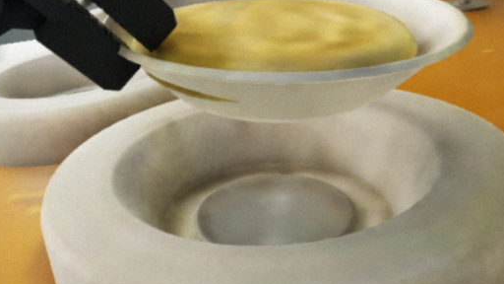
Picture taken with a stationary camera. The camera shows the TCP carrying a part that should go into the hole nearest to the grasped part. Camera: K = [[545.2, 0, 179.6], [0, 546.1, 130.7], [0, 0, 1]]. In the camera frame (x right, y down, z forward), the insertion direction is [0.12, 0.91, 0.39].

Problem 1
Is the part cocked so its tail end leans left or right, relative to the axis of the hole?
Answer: right
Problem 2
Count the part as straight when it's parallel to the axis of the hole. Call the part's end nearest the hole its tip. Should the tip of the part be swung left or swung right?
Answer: It should be swung right.
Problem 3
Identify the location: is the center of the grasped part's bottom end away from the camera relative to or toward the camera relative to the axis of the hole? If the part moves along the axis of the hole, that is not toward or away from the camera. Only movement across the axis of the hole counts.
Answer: away
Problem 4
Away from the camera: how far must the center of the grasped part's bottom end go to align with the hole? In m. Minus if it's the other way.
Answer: -0.0055
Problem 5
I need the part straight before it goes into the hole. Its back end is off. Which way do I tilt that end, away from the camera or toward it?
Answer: Away from the camera.
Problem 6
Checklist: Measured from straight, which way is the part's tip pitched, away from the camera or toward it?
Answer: The tip is pitched 3° away from the camera.
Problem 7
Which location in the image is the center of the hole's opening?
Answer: (265,154)
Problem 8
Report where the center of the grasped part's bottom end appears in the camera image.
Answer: (274,78)
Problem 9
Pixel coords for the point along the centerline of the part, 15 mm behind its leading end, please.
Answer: (276,12)
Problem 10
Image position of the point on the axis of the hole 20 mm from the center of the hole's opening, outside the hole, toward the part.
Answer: (259,70)
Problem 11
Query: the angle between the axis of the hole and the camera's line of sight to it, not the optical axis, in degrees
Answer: 64 deg
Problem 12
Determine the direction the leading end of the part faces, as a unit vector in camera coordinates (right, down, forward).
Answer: [0.05, 0.90, 0.44]
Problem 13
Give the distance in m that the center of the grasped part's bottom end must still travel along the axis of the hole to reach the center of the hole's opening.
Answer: 0.0161 m
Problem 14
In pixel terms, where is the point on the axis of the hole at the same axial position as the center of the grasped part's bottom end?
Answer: (261,87)
